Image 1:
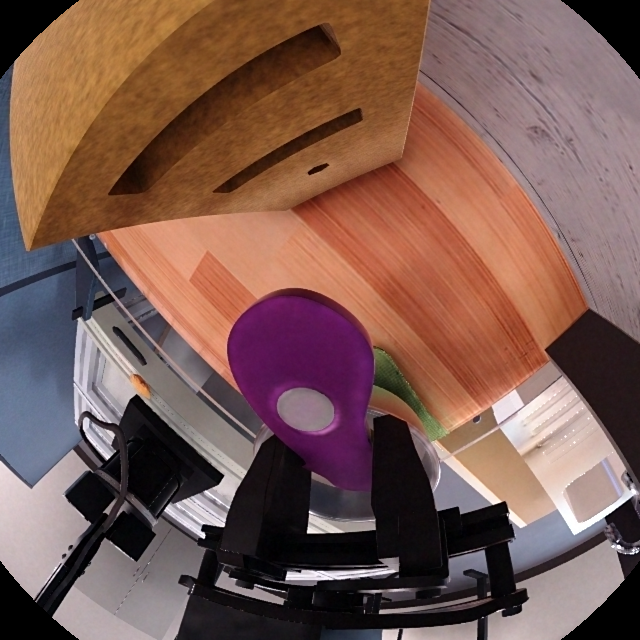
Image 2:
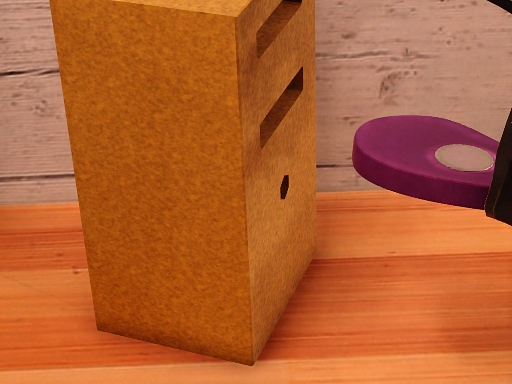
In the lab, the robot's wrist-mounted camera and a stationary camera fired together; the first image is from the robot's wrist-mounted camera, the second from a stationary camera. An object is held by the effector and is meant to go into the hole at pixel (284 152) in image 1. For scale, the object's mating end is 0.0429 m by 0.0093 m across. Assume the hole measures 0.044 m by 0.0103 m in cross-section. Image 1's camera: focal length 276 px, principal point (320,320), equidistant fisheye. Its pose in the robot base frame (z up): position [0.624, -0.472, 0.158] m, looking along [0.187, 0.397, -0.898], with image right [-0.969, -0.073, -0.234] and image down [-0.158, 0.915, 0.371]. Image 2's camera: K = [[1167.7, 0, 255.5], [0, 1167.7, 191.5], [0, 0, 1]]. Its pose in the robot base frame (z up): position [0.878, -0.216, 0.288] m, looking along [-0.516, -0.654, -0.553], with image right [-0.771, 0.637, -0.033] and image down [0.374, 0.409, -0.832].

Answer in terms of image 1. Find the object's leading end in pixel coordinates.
(265,296)
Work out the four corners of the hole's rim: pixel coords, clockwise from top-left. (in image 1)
(210,192), (360,106), (364,120), (229,193)
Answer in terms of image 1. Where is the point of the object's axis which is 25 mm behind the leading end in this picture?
(304,371)
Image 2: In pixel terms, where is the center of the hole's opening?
(282,106)
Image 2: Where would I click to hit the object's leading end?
(355,140)
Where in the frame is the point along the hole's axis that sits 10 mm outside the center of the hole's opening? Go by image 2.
(309,110)
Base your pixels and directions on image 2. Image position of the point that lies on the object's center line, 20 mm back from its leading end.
(415,152)
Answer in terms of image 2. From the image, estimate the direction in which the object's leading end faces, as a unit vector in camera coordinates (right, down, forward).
[-0.92, -0.22, 0.32]
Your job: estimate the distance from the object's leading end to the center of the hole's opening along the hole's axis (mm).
32.6
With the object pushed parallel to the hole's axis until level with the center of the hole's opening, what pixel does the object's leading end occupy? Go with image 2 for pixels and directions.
(261,124)
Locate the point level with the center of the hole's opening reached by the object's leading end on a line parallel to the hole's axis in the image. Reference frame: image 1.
(215,190)
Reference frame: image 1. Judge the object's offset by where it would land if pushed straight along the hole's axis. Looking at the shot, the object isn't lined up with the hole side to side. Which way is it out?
Left
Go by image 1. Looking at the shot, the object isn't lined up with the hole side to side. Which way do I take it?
Right
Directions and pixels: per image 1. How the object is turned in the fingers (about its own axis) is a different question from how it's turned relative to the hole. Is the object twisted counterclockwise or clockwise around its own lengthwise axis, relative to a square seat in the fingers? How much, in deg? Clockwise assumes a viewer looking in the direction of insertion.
3 degrees clockwise
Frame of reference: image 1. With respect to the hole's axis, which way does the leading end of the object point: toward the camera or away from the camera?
Toward
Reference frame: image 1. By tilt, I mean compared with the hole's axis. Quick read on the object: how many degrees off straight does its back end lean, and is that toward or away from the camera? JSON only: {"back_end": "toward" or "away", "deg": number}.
{"back_end": "away", "deg": 3}
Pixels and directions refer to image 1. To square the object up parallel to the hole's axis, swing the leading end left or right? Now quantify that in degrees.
1 degree left
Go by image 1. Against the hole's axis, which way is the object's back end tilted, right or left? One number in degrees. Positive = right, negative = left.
-1
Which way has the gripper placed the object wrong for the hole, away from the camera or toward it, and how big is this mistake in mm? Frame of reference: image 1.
Away from the camera, 3.7 mm.
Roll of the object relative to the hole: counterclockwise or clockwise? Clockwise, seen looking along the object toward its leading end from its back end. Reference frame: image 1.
Clockwise
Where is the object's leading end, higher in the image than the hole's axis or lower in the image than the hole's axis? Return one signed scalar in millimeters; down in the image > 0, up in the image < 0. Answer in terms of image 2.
+7.2
